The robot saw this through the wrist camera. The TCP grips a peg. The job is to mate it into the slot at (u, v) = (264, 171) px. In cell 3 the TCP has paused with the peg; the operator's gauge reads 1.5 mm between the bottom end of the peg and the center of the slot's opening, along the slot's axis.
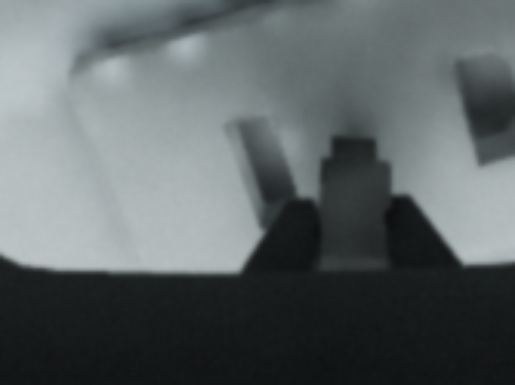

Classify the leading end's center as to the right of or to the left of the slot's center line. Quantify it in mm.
right, 13.1 mm
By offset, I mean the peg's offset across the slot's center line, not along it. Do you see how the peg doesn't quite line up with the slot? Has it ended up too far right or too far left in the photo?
It's ended up too far right.
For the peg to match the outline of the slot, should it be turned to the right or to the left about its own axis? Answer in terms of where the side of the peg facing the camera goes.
left
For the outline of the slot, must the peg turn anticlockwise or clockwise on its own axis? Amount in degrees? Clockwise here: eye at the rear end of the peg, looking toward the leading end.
anticlockwise, 21 deg
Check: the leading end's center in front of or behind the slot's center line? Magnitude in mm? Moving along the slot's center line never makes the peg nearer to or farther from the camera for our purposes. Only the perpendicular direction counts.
behind, 1.8 mm
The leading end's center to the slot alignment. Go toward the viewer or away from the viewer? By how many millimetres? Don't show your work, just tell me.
toward, 1.8 mm
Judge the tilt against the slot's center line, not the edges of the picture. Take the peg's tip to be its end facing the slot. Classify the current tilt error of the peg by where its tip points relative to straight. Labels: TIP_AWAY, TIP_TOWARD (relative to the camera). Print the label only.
TIP_TOWARD
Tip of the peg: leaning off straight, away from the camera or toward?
Toward
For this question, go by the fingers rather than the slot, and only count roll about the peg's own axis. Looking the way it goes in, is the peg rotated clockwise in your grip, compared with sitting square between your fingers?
Yes
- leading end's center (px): (348, 188)
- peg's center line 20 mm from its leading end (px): (351, 262)
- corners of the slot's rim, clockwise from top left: (222, 122), (269, 109), (306, 219), (260, 231)
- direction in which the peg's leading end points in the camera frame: [0.05, -0.30, 0.95]
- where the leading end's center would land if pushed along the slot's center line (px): (348, 185)
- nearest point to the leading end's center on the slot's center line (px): (264, 175)
